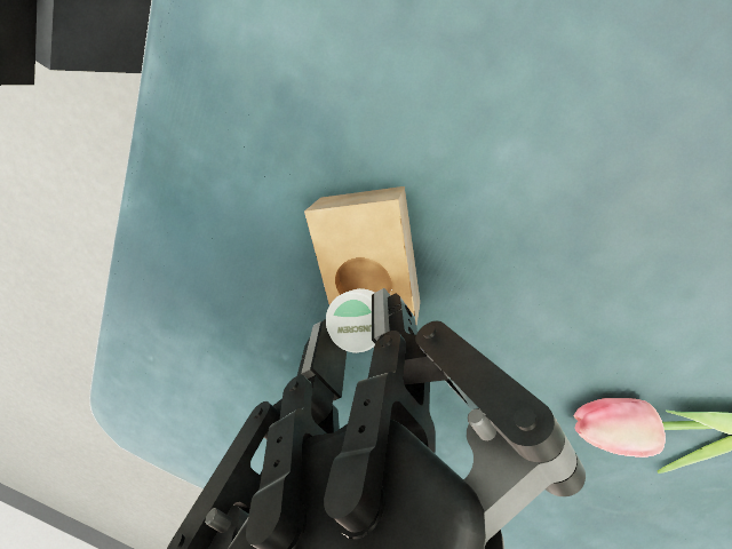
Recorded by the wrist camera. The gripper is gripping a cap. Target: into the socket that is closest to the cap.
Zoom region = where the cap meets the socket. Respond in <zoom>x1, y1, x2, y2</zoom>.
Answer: <zoom>300, 240, 450, 390</zoom>
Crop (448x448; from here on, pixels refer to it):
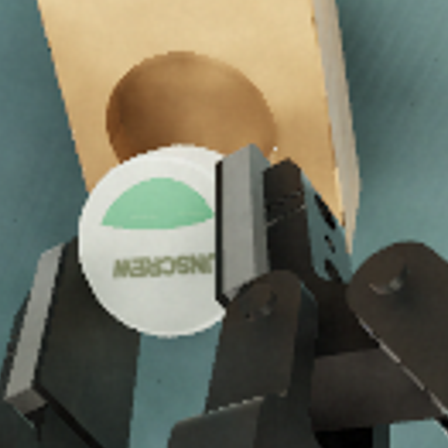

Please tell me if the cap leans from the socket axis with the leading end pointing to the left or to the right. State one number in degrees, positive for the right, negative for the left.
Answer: 14

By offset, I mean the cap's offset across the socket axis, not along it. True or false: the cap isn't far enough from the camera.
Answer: False

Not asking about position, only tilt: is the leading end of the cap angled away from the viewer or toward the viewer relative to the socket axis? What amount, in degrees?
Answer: away, 21°

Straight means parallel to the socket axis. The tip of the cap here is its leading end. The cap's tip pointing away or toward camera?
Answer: away

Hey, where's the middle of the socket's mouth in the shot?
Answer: (189, 131)

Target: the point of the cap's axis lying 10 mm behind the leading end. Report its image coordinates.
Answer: (168, 242)

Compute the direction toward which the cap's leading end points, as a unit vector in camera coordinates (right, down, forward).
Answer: [0.31, -0.05, 0.95]

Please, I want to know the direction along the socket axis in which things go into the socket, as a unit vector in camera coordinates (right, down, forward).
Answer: [0.21, -0.46, 0.86]

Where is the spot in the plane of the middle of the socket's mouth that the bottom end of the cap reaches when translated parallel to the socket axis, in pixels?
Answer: (208, 175)
